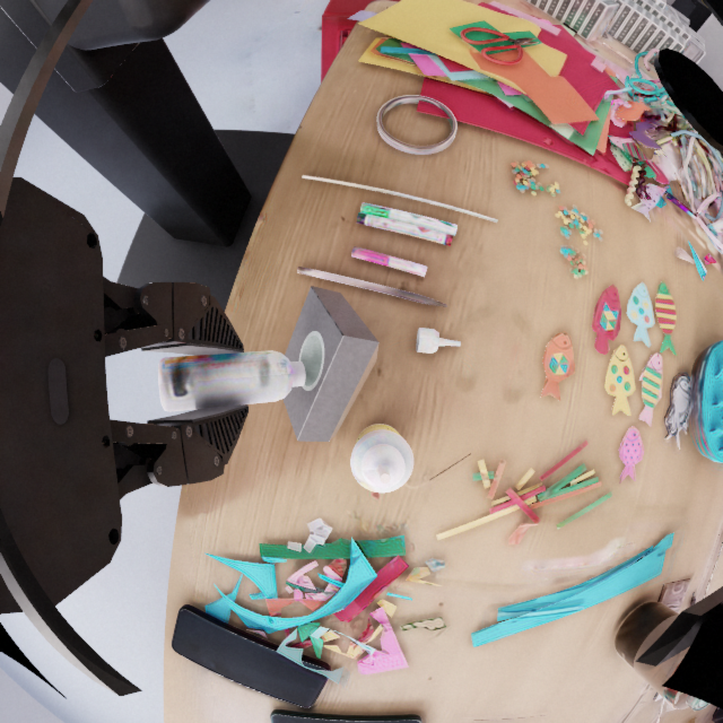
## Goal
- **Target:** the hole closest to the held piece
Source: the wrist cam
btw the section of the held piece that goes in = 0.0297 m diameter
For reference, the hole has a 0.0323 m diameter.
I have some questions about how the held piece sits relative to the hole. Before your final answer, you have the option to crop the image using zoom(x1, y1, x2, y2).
zoom(90, 210, 360, 480)
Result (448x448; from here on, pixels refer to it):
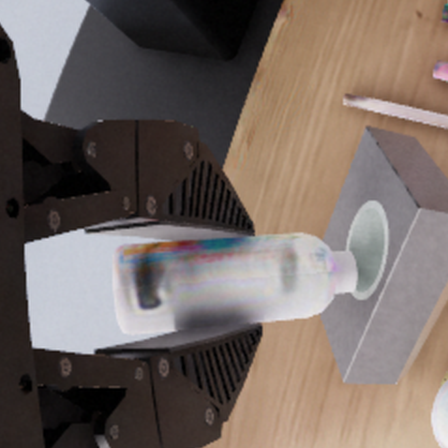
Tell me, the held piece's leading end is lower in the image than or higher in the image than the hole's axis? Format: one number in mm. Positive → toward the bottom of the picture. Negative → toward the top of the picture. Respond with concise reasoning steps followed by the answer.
Leading end at (350, 271), hole at (365, 249)
Gap along the axis ≈ 5.7 mm
Pushed straight in, it lands at (363, 272)
Its miss has a component of 23.0 px toward the bottom of the picture
Scale that way ≈ 2.62 px/mm
Offset = 23.0 / 2.62 = 8.8 mm
Answer: 8.8
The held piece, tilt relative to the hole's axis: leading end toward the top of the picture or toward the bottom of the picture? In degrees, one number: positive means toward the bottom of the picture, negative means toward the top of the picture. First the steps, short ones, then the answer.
Leading end at (350, 271)
50 mm back along its center line: (217, 282)
If it were straight, that would be at (220, 255)
The difference has a component of 27.7 px toward the bottom of the picture
At about 2.87 px/mm, that's 27.7 / 2.87 = 9.7 mm
Its tail end leans asin(9.7 / 50) = 11° that way, so its leading end points toward the top of the picture
Answer: -11
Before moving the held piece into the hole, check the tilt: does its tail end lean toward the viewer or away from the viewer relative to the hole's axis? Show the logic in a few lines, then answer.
If it were straight, the held piece would be seen about 67° from end-on
It's seen about 72° from end-on
Its tail end leans 72 - 67 = 5° away from the viewer, so its leading end points toward the viewer
Answer: away
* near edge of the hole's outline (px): (383, 251)
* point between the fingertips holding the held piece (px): (223, 282)
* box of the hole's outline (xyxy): [348, 208, 384, 292]
